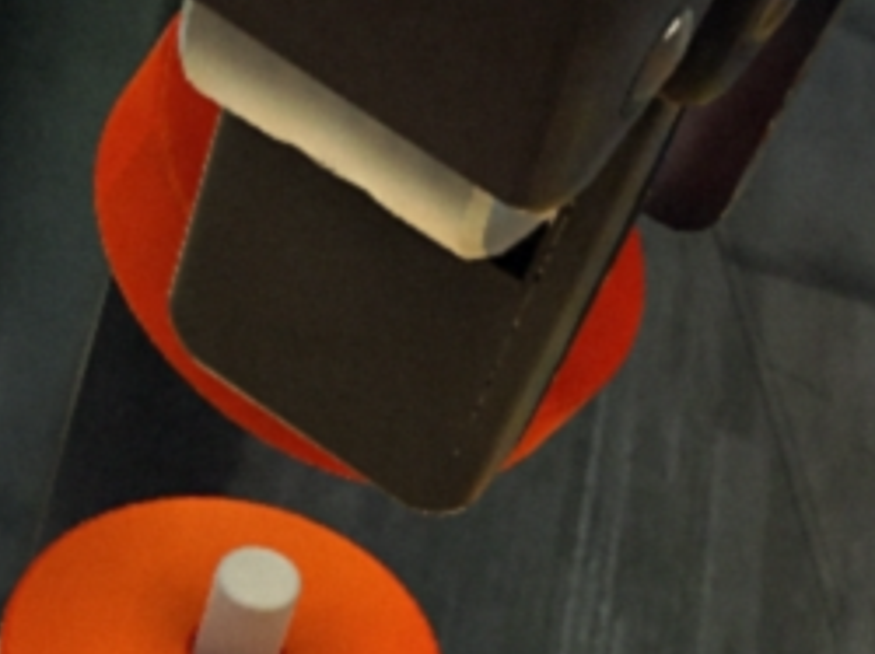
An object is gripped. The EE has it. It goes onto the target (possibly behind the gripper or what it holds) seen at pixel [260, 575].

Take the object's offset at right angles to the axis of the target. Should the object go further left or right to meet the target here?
right
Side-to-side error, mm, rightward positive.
-1 mm
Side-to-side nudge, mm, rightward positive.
1 mm
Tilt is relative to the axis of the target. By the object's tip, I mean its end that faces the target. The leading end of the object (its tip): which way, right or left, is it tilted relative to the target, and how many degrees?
Left, 16°
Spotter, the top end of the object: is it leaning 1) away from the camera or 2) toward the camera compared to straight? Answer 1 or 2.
2
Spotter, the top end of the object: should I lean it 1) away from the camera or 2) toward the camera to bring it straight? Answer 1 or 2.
1
